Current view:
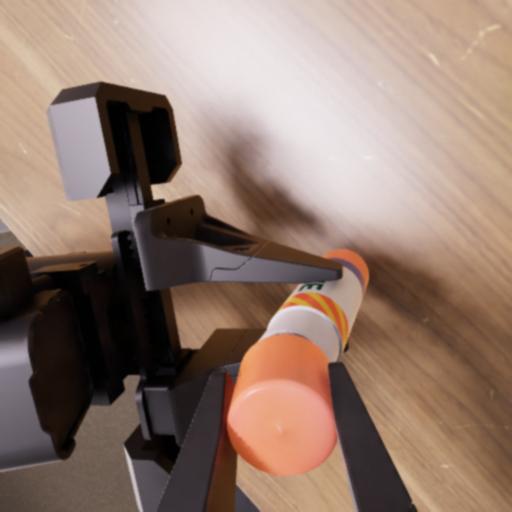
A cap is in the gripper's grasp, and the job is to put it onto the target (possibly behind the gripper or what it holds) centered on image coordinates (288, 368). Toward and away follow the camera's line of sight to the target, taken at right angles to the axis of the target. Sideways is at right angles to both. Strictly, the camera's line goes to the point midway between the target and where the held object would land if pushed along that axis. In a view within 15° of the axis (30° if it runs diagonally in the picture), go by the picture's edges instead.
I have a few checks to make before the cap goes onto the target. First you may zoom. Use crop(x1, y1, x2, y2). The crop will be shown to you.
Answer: crop(190, 300, 360, 470)
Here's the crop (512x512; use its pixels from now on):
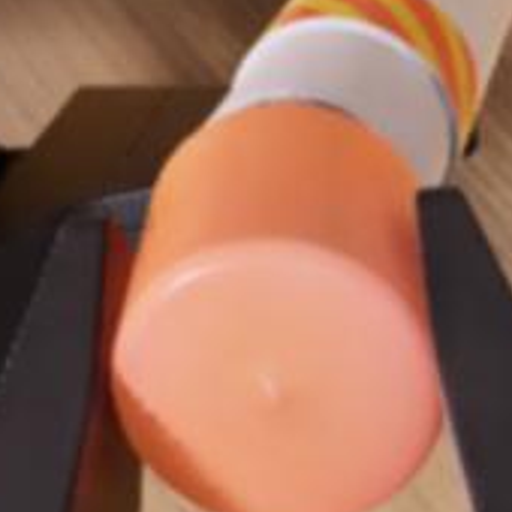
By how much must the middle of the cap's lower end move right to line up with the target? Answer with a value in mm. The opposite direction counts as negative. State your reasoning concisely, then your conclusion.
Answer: Leading end at (288, 230), target at (297, 205)
Gap along the axis ≈ 4.8 mm
Pushed straight on, it lands at (301, 206)
Its miss has a component of 4.5 px right
Scale that way ≈ 10.1 px/mm
Offset = 4.5 / 10.1 = 0.4 mm
Answer: -0.4
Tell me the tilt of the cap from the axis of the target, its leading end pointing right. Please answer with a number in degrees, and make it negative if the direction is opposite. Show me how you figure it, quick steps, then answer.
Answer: Leading end at (288, 230)
20 mm back along its center line: (279, 358)
If it were straight, that would be at (221, 353)
The difference has a component of 53.4 px right
At about 12.3 px/mm, that's 53.4 / 12.3 = 4.3 mm
Its tail end leans asin(4.3 / 20) = 12° that way, so its leading end points left
Answer: -12
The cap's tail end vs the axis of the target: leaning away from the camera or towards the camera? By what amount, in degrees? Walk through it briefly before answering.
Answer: Leading end at (288, 230)
20 mm back along its center line: (279, 358)
If it were straight, that would be at (221, 353)
The difference has a component of 21.4 px towards the camera
At about 9.59 px/mm, that's 21.4 / 9.59 = 2.2 mm
Its tail end leans asin(2.2 / 20) = 6° that way, so its leading end points away from the camera
Answer: towards, 6 degrees
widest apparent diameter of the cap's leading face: 282 px
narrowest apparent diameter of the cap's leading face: 248 px
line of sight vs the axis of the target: 34 degrees
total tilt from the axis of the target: 14 degrees
